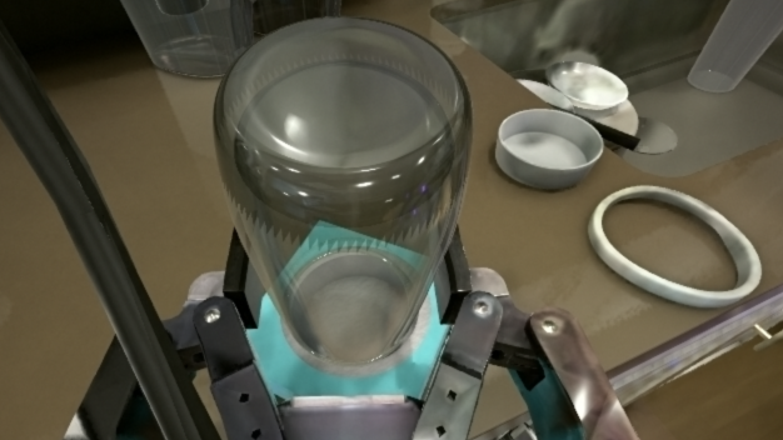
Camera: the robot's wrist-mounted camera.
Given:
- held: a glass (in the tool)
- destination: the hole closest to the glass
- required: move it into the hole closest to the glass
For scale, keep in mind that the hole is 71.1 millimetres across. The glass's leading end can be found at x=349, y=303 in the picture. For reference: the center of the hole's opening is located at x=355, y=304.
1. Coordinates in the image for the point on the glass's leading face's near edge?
x=357, y=367

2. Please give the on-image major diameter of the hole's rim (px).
128 px

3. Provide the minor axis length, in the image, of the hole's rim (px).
109 px

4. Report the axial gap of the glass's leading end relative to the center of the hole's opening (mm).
19.3 mm

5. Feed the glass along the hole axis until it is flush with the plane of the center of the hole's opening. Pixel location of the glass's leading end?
x=352, y=322

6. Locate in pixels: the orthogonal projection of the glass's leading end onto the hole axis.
x=352, y=285

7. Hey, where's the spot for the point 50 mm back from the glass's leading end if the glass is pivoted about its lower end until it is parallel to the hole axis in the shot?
x=340, y=239

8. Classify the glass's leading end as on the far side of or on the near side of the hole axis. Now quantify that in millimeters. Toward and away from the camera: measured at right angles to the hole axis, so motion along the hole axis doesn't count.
near side, 10.7 mm

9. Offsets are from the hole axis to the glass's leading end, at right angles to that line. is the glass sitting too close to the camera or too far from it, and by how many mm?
too close to the camera, 10.7 mm

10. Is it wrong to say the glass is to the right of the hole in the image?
Yes

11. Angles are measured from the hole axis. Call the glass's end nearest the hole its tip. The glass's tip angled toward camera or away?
away

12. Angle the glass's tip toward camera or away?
toward

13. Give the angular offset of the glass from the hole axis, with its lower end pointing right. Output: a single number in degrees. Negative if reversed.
-3

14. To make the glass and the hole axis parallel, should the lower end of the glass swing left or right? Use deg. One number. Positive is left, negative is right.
-3

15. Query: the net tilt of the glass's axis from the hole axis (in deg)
9°
